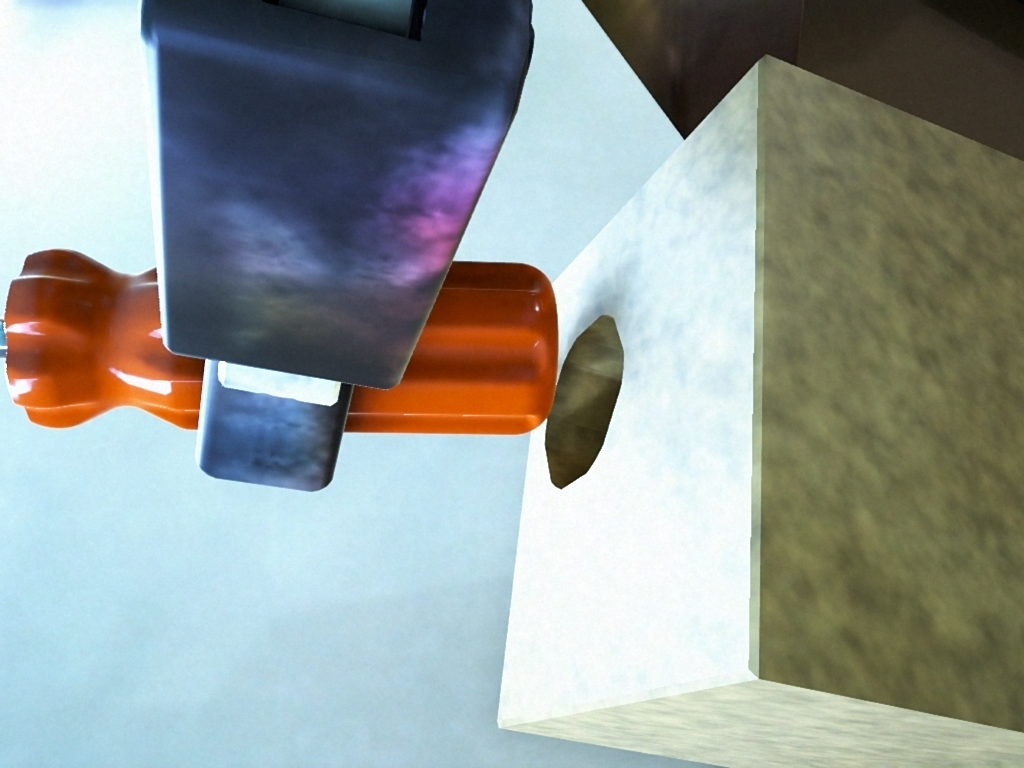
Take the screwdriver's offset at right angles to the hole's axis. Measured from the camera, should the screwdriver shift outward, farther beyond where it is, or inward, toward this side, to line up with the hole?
Inward
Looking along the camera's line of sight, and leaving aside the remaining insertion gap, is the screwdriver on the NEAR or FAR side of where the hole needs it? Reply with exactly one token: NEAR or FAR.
FAR
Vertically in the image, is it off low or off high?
High
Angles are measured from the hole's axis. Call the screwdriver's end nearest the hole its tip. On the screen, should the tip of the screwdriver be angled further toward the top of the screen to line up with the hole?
No
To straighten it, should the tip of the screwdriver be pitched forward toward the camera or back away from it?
The tip should be pitched back away from the camera.
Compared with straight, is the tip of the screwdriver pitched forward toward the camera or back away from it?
The tip is pitched forward toward the camera.
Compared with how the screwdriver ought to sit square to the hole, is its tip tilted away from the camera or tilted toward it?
Toward it
